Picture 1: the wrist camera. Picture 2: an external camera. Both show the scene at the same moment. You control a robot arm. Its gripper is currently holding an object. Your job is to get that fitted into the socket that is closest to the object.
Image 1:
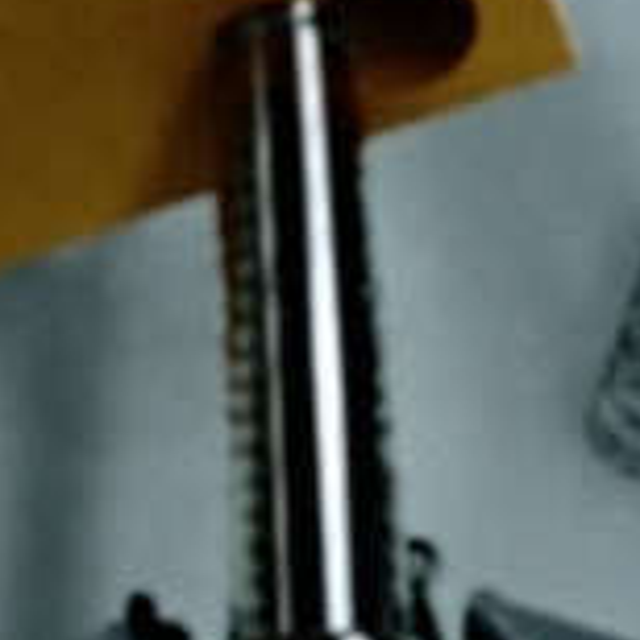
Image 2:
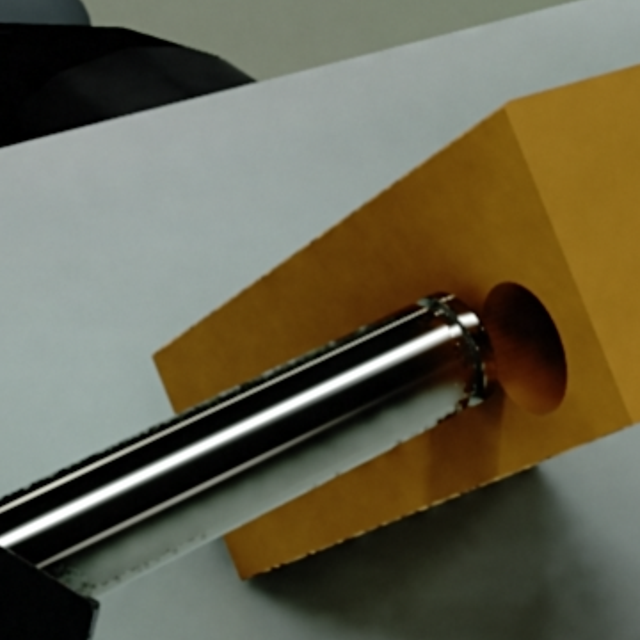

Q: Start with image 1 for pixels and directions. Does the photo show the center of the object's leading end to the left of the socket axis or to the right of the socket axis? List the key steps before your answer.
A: Leading end at (282, 46), socket at (395, 30)
Gap along the axis ≈ 0.8 mm
Pushed straight in, it lands at (282, 40)
Its miss has a component of 114.0 px left
Scale that way ≈ 12.15 px/mm
Offset = 114.0 / 12.15 = 9.4 mm
=> Left
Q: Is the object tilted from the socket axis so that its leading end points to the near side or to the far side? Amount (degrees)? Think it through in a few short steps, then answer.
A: If it were straight, the object would be seen about 40° from end-on
It's seen about 46° from end-on
Its rear end leans 46 - 40 = 6° to the far side, so its leading end points to the near side
=> Near side, 6 degrees
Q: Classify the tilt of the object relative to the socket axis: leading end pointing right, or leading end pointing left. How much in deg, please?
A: Right, 1 degree
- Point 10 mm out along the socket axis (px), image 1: (409, 111)
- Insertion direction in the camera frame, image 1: [0.00, -0.77, 0.64]
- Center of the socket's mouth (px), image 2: (523, 349)
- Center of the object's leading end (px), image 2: (464, 344)
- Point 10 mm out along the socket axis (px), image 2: (440, 379)
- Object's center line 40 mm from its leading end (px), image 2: (118, 514)
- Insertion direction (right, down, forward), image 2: [0.77, -0.29, 0.57]
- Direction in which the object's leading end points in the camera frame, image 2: [0.75, -0.39, 0.53]
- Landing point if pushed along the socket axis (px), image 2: (470, 341)
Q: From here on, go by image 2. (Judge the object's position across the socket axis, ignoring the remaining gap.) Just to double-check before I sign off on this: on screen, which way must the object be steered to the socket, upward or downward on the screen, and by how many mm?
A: Downward, 2.5 mm
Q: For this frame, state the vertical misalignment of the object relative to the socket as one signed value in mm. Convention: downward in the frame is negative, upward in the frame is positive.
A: +2.5 mm
